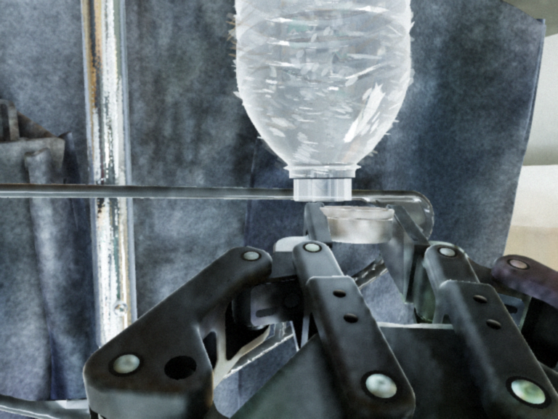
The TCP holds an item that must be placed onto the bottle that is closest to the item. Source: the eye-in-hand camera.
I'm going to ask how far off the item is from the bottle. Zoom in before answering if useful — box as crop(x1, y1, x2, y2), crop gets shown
crop(250, 120, 450, 320)
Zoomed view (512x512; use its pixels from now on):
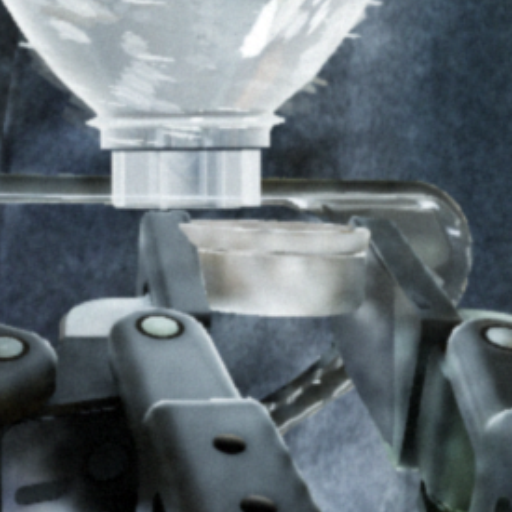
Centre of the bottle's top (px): (184, 204)
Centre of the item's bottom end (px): (271, 225)
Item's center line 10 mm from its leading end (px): (269, 291)
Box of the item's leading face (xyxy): [176, 219, 369, 231]
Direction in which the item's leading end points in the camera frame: [0.03, -1.00, -0.06]
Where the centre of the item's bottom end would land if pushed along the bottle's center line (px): (271, 204)
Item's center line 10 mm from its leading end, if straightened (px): (271, 291)

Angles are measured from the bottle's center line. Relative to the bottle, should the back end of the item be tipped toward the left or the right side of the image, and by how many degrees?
Toward the right side, 2 degrees

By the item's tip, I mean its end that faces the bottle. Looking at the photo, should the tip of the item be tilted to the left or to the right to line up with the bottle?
To the left.

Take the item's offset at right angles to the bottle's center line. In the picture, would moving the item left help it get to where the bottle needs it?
Yes

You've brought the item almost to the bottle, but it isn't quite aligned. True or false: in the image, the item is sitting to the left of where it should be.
False

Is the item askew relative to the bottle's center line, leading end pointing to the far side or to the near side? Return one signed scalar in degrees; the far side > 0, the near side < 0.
+1

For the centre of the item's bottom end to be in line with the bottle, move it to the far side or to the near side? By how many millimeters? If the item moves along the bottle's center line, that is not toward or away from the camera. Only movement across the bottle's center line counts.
Unclear from this view: somewhere between 14 mm to the near side and 4 mm to the far side. A closer look or another angle would help.
